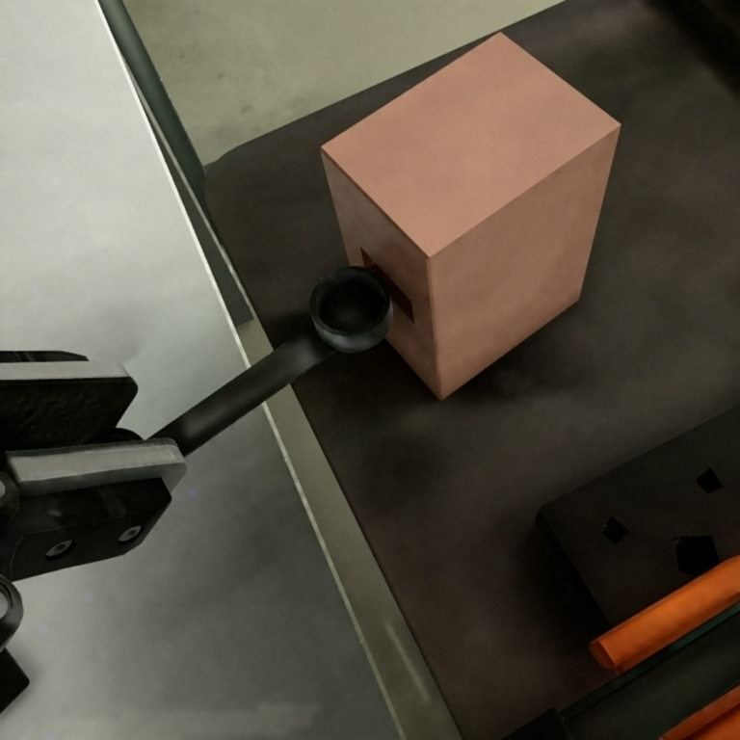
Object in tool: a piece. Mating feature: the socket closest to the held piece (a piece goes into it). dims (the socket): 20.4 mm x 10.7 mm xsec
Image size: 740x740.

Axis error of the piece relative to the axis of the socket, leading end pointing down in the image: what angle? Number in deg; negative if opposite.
-1
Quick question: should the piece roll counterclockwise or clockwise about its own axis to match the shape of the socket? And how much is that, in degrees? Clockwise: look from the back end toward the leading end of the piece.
3° counterclockwise
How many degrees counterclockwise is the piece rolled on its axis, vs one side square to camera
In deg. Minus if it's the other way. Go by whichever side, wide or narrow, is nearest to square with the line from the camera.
27
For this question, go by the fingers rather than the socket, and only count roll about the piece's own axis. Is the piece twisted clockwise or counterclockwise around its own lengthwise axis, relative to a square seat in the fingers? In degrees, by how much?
1° clockwise
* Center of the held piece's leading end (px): [383, 286]
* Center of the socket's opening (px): [387, 285]
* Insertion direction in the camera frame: [0.80, -0.57, 0.17]
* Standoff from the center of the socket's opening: 1 mm
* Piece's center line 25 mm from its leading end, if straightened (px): [297, 346]
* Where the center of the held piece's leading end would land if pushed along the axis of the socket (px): [388, 283]
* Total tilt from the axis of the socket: 1°
